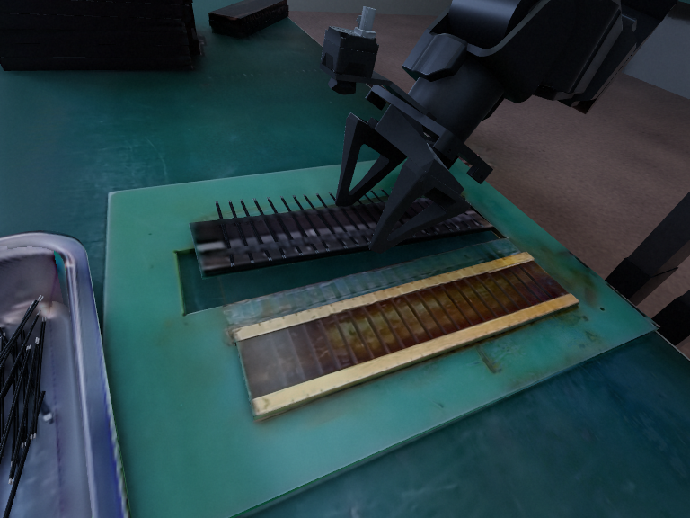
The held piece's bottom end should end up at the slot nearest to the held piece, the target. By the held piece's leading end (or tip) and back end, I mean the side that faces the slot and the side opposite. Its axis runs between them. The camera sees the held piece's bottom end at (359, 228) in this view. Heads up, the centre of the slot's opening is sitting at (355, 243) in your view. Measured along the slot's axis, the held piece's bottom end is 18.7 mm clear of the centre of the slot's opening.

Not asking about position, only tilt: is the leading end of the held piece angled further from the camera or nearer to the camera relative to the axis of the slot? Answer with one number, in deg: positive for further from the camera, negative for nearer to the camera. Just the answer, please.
-7

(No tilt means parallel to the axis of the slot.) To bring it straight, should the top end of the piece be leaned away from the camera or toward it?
Lean it 7 degrees toward the camera.

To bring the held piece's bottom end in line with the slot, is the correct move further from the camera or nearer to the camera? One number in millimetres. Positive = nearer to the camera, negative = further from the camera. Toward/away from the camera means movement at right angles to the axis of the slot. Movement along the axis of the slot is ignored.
-0.3

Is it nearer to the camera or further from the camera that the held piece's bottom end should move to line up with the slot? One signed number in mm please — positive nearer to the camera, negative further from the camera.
-0.3

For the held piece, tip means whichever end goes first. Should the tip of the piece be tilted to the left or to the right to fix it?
The tip should be tilted to the right.

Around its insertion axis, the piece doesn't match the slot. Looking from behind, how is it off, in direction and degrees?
Counter-clockwise by 2°

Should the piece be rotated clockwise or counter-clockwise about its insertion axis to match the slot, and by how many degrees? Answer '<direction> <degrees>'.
clockwise 2

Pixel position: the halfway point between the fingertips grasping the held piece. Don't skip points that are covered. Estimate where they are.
(356, 227)

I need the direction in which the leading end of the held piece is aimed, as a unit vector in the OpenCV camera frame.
[-0.16, 0.78, 0.61]

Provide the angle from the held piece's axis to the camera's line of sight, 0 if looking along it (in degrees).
58

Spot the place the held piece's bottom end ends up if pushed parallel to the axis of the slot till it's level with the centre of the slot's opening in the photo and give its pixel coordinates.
(356, 244)
